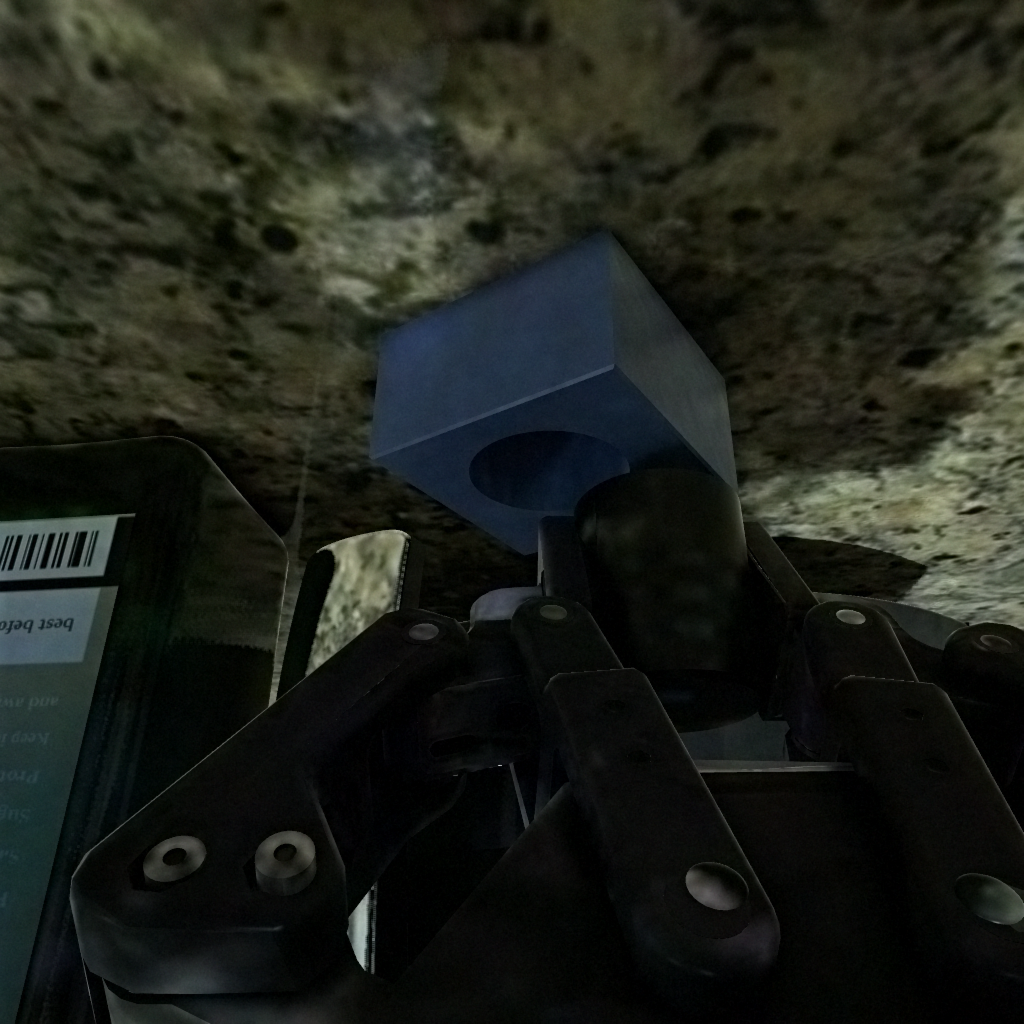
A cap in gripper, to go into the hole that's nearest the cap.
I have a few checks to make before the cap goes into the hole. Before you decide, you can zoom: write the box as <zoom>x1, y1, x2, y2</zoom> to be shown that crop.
<zoom>210, 150, 810, 750</zoom>
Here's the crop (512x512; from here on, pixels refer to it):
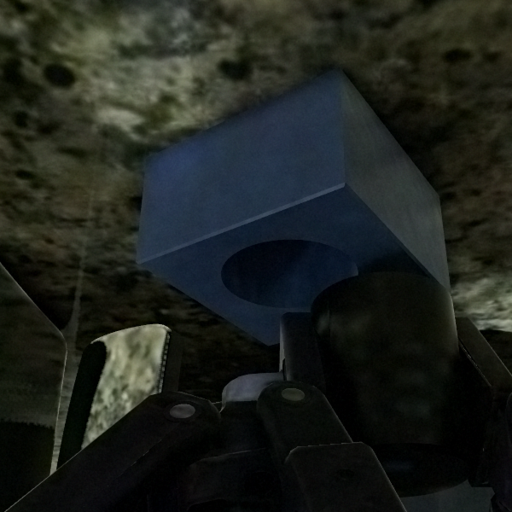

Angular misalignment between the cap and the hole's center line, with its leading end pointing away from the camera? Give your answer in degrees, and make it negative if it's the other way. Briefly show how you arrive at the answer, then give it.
If it were straight, the cap would be seen about 63° from end-on
It's seen about 60° from end-on
Its back end leans 63 - 60 = 3° nearer to the camera, so its leading end points further from the camera
So: 3

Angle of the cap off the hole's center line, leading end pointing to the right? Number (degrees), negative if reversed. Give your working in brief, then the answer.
Leading end at (380, 310)
30 mm back along its center line: (391, 440)
If it were straight, that would be at (390, 443)
The difference has a component of 1.3 px to the right
At about 5.07 px/mm, that's 1.3 / 5.07 = 0.3 mm
Its back end leans asin(0.3 / 30) = 1° that way, so its leading end points to the left
So: -1

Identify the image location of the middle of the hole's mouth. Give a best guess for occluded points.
(289, 276)

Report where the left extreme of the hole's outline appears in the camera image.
(221, 279)

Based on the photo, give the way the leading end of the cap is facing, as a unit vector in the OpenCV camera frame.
[0.01, -0.86, 0.51]

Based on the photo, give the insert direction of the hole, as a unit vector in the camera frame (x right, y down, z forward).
[0.01, -0.89, 0.46]

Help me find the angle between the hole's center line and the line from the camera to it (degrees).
60 degrees

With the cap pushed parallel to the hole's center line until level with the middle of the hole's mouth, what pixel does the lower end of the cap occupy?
(377, 270)

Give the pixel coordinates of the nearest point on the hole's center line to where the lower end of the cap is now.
(289, 315)
